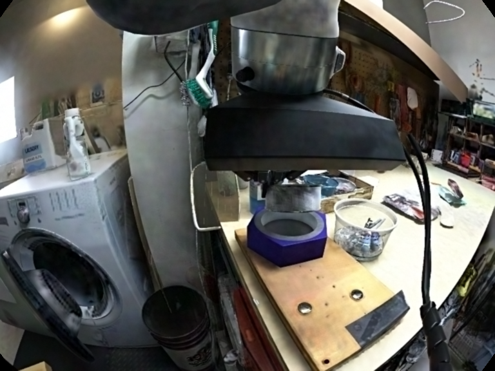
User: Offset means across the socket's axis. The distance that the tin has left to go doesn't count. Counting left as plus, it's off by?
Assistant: -3.4 mm
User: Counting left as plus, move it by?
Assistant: 3.4 mm
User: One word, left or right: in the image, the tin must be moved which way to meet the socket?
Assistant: left
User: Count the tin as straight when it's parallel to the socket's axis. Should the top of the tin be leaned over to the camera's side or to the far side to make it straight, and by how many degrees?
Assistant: To the camera's side, 18.0 degrees.
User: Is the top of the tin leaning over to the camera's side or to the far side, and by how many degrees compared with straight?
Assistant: To the far side, 18.0 degrees.
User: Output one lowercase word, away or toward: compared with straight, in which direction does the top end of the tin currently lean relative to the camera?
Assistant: away
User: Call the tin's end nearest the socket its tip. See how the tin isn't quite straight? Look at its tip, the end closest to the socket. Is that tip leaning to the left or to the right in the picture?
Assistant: Right
